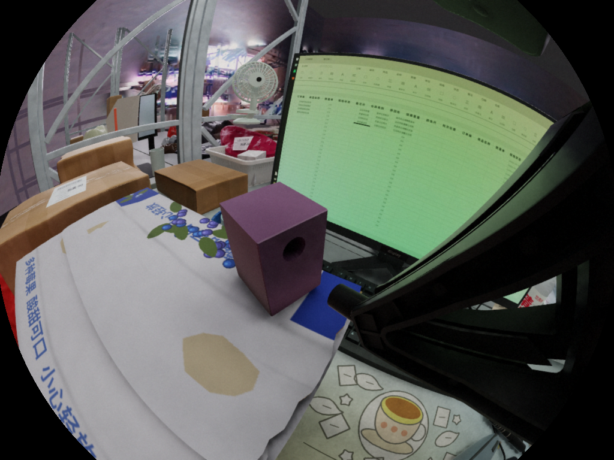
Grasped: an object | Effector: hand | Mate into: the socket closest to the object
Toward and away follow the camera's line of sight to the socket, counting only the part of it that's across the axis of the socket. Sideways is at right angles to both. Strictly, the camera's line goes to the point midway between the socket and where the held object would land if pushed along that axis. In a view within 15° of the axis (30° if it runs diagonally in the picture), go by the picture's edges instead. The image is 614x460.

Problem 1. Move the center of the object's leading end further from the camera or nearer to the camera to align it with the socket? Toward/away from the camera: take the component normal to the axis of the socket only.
Nearer

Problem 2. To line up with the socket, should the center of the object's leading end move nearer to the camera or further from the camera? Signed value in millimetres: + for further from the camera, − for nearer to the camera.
-3.2

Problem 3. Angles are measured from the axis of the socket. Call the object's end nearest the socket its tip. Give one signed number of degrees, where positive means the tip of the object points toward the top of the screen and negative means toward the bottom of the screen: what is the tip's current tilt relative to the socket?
-8

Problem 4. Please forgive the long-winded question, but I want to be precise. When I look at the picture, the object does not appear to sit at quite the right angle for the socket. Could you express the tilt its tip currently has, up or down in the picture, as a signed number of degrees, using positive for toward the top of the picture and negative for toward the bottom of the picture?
-8°

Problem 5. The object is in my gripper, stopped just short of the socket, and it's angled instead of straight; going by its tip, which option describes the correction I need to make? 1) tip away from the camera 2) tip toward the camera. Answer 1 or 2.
2

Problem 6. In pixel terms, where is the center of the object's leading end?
(336, 295)

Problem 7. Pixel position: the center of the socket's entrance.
(294, 249)

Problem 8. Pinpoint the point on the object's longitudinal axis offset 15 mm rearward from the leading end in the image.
(372, 316)

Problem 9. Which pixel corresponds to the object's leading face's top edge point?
(343, 284)

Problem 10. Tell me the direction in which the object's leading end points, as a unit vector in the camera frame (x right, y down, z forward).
[-0.67, -0.29, 0.68]

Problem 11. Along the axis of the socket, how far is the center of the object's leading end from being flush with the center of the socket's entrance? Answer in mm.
23.6 mm

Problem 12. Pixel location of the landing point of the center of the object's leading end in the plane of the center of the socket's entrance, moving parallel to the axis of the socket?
(293, 257)

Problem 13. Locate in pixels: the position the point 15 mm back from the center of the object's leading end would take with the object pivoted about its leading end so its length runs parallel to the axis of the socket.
(369, 322)
